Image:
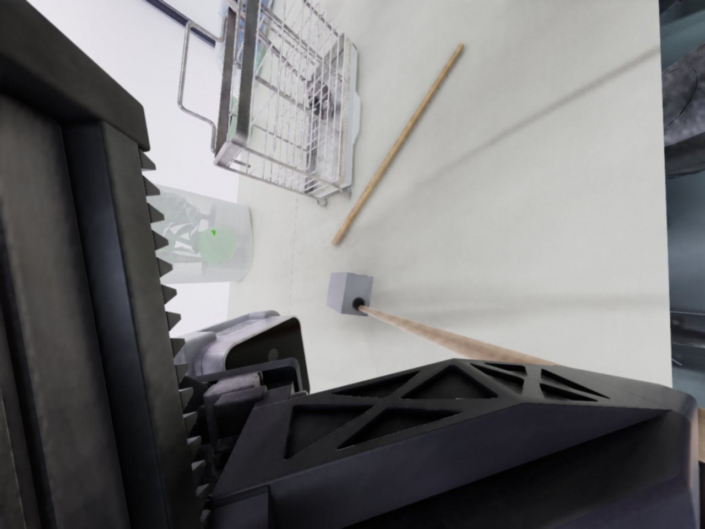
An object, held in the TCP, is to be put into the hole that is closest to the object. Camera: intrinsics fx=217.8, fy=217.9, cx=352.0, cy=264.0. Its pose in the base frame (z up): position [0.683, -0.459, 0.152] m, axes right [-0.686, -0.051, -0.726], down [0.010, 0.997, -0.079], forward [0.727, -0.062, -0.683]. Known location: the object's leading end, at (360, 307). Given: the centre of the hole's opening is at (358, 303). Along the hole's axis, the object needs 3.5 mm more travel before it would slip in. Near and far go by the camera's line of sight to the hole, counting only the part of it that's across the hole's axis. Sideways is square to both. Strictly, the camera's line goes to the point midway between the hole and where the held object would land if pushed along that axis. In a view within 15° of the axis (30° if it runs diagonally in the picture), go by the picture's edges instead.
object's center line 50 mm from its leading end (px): (389, 318)
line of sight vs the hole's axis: 23°
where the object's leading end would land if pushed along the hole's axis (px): (359, 307)
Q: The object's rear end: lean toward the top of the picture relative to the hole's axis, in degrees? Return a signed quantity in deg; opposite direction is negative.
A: 0
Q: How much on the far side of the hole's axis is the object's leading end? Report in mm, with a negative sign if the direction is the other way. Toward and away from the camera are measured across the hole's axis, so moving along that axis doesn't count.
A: 1.7
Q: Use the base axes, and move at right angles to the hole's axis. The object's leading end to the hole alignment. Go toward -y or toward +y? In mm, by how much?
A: -y, 2.9 mm
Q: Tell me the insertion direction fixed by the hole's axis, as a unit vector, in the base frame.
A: [0.92, 0.00, -0.40]
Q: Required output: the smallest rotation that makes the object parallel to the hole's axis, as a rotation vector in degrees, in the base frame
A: [0, 0, 0]
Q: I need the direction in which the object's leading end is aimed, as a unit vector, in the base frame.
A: [0.92, 0.01, -0.40]
